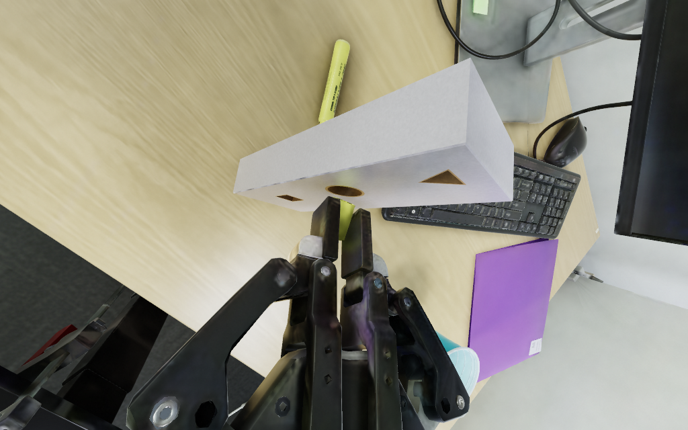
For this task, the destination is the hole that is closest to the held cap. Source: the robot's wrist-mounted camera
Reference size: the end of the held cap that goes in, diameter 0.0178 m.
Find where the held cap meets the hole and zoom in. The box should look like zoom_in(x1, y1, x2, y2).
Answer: zoom_in(310, 140, 410, 240)
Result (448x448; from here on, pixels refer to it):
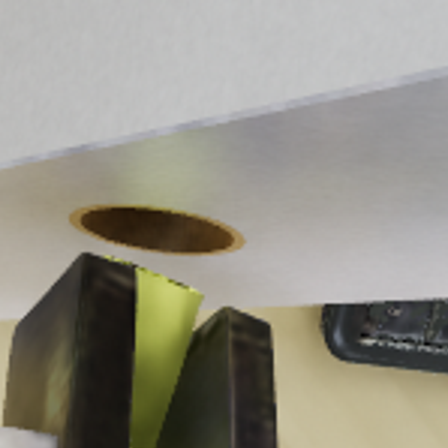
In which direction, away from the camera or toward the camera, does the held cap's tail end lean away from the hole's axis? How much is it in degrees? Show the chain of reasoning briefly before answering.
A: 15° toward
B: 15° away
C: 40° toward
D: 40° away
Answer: If it were straight, the held cap would be seen about 77° from end-on
It's seen about 92° from end-on
Its tail end leans 92 - 77 = 15° away from the camera, so its leading end points toward the camera
Answer: B
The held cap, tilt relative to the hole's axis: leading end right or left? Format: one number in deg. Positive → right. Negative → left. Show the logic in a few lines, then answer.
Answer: Leading end at [154, 274]
10 mm back along its center line: [127, 342]
If it were straight, that would be at [144, 346]
The difference has a component of 17.9 px left
At about 7.4 px/mm, that's 17.9 / 7.4 = 2.4 mm
Its tail end leans asin(2.4 / 10) = 14° that way, so its leading end points right
Answer: 14
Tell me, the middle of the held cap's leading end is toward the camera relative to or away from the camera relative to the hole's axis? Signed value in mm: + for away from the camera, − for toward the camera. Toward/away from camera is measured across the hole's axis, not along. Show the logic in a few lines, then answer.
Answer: Leading end at [154, 274], hole at [156, 231]
Gap along the axis ≈ 7.0 mm
Pushed straight in, it lands at [161, 224]
Its miss has a component of 8.2 px toward the camera
Scale that way ≈ 1.9 px/mm
Offset = 8.2 / 1.9 = 4.3 mm
Answer: -4.3
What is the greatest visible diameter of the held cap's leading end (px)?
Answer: 109 px
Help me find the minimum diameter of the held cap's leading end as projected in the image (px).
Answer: 5 px
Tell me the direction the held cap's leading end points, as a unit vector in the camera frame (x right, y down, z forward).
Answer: [0.37, -0.92, -0.10]
